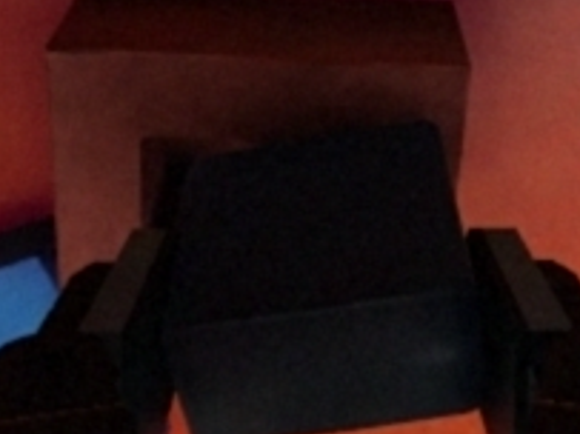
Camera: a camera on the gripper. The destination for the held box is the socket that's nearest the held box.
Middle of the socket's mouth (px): [265, 202]
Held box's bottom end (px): [324, 191]
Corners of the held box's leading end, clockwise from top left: [192, 154], [432, 113], [451, 226], [223, 264]
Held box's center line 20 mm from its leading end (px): [325, 265]
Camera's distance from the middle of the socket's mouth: 18.1 cm
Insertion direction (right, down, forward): [-0.02, -0.38, 0.93]
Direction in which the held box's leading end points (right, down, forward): [-0.03, -0.39, 0.92]
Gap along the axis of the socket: 2.5 mm
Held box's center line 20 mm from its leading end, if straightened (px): [323, 263]
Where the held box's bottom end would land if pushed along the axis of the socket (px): [324, 183]

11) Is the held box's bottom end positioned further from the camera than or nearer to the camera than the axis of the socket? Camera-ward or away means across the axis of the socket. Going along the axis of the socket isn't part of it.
Nearer

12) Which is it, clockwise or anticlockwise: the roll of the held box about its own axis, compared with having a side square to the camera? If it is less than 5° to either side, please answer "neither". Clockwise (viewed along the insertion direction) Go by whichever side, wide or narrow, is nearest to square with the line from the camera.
Anticlockwise

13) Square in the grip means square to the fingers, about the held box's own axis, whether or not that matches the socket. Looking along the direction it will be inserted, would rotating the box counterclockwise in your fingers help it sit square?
No

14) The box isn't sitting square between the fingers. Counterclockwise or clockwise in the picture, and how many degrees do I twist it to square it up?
Clockwise, 11°

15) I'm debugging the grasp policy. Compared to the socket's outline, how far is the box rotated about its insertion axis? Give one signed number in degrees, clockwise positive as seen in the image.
-13°
